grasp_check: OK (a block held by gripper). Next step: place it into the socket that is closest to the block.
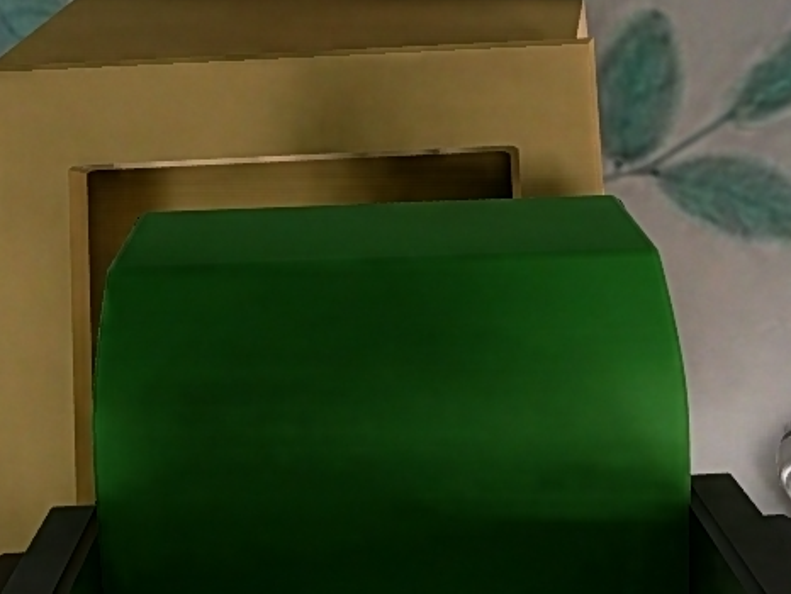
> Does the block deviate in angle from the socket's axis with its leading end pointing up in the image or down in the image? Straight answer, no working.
up
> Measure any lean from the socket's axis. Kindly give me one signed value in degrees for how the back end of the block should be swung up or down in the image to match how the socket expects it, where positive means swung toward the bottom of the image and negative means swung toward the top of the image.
-16°
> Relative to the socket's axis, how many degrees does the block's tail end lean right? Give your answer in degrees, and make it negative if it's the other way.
+1
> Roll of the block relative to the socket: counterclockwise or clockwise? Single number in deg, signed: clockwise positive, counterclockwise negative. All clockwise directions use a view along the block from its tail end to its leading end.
+1
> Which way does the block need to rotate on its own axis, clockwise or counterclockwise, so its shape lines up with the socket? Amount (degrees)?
counterclockwise, 1°
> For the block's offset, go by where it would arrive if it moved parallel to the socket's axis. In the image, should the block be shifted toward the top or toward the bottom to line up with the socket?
Toward the top
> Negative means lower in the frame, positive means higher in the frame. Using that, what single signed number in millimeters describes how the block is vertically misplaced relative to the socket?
-4 mm
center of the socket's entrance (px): (302, 386)
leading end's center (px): (386, 429)
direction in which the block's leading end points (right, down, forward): [0.00, -0.18, 0.98]
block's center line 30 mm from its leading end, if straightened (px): (388, 467)
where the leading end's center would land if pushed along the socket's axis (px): (386, 417)
